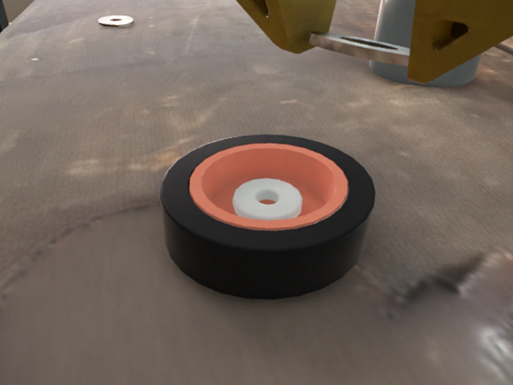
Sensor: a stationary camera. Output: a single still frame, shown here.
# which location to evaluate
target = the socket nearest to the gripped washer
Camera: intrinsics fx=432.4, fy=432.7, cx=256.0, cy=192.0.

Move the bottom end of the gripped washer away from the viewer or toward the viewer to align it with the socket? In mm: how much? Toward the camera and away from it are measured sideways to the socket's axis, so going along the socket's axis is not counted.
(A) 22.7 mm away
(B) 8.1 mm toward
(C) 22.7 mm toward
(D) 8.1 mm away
A

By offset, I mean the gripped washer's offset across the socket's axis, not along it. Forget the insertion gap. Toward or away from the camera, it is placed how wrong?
Too much toward the camera

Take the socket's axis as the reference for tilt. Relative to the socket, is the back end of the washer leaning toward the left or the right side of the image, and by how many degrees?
Toward the right side, 6 degrees

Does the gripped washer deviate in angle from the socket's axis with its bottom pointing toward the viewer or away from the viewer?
toward

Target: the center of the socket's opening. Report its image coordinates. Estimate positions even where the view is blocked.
(268, 179)

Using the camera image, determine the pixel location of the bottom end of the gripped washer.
(366, 53)

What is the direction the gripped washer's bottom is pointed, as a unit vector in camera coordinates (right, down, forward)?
[-0.17, 0.89, 0.42]

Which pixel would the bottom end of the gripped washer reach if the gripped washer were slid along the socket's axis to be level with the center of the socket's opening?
(334, 230)
